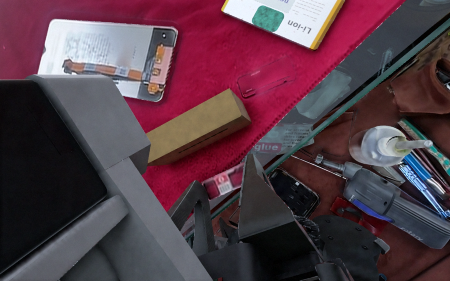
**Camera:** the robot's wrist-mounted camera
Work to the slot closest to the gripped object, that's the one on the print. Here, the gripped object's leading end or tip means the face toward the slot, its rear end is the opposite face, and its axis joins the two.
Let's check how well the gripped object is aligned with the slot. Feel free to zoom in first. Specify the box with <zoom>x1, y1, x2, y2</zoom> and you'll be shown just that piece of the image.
<zoom>160, 90, 300, 230</zoom>
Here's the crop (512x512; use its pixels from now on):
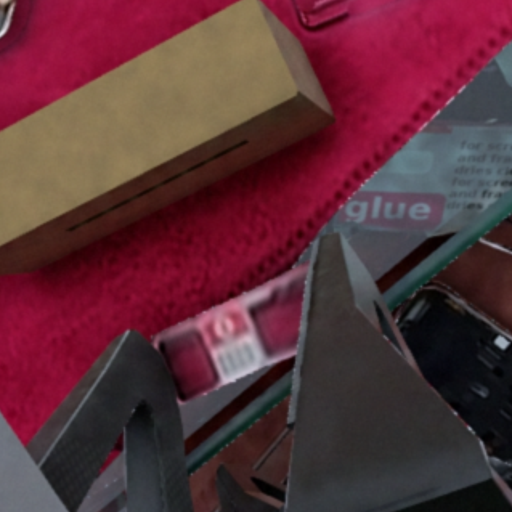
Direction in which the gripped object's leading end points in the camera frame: [-0.41, -0.90, 0.15]
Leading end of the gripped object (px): [238, 292]
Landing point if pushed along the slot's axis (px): [184, 167]

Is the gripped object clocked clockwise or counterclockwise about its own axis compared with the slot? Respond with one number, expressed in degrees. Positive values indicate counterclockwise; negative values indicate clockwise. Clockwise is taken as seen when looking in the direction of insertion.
4

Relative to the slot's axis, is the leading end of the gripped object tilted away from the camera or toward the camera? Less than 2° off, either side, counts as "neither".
neither

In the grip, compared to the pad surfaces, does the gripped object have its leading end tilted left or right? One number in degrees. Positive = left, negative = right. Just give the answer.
1
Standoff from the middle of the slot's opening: 27 mm
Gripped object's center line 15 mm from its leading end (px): [269, 363]
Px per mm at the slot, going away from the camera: 1.0

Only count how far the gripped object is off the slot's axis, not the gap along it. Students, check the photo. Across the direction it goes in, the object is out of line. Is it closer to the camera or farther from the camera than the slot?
Closer
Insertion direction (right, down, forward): [-0.40, -0.90, 0.17]
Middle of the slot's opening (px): [155, 187]
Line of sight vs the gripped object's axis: 88°

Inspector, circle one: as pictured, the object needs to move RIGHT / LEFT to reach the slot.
Left

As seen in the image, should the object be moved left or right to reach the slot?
Left
